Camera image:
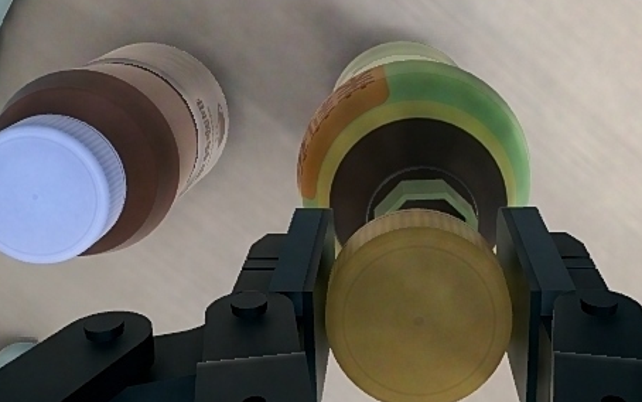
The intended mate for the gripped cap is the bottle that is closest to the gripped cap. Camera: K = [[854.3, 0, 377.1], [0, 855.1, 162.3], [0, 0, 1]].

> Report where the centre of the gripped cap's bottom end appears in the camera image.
(416,295)
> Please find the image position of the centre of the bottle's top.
(426,242)
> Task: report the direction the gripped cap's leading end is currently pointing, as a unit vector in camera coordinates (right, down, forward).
[0.02, -0.10, 0.99]
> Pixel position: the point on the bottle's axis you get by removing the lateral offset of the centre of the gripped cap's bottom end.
(444,332)
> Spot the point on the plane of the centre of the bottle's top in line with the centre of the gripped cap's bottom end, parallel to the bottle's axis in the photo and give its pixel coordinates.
(404,214)
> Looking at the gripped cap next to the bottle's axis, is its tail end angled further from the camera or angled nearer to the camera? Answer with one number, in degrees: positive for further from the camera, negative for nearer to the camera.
-8
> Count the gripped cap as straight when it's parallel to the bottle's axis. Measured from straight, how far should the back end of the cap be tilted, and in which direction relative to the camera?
8°, away from the camera
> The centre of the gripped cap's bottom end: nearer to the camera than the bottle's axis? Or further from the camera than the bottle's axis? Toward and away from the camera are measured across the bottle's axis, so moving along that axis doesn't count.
Nearer
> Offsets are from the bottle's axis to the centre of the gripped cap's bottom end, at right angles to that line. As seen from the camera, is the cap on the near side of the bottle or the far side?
near
